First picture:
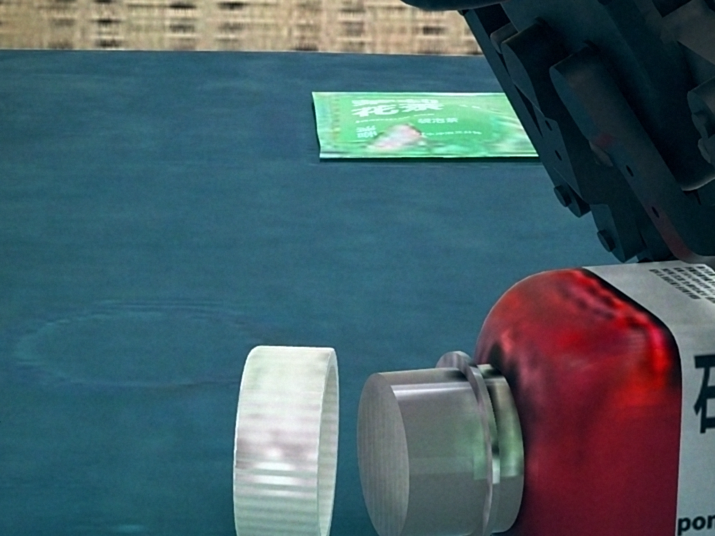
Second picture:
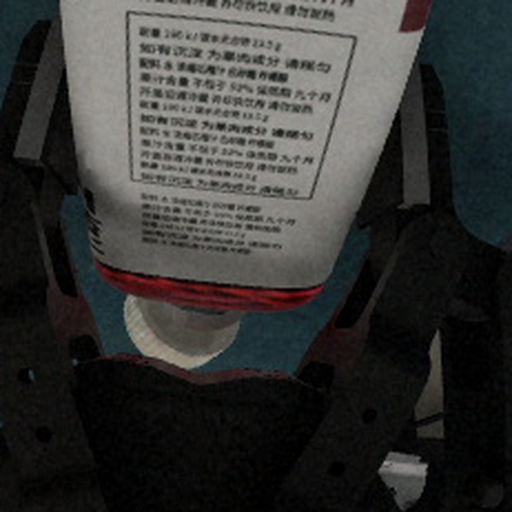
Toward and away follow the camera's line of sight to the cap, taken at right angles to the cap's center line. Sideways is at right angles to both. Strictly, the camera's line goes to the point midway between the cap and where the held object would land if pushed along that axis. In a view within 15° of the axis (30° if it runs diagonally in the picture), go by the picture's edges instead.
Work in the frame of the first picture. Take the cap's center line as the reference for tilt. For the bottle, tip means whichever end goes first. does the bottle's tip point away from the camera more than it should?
no

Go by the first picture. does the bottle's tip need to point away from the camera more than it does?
yes

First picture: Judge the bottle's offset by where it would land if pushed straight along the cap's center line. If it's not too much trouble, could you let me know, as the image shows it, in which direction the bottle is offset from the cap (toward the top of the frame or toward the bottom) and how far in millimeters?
Toward the bottom of the frame, 1 mm

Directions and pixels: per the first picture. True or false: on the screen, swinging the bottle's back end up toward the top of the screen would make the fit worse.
True

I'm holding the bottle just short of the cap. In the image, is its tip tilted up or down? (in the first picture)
Down

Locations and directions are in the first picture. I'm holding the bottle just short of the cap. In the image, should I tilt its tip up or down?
Up
